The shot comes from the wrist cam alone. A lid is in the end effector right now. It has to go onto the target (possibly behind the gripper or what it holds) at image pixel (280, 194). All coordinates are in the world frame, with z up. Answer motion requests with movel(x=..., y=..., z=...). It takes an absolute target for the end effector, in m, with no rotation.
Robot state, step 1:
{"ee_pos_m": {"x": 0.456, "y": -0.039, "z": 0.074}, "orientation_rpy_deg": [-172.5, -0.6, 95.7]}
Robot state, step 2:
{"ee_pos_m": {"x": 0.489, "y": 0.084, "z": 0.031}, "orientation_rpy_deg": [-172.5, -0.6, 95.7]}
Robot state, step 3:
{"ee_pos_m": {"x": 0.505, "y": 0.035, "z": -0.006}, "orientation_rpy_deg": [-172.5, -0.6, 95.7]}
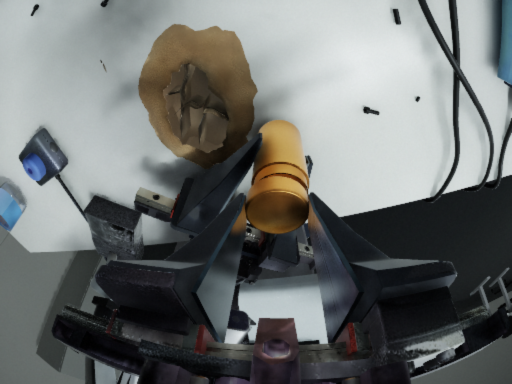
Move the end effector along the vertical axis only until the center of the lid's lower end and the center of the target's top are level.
movel(x=0.505, y=0.035, z=-0.009)
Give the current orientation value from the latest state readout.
[-172.5, -0.6, 95.7]
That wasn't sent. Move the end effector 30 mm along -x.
movel(x=0.475, y=0.035, z=-0.006)
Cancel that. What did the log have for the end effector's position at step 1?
{"x": 0.456, "y": -0.039, "z": 0.074}
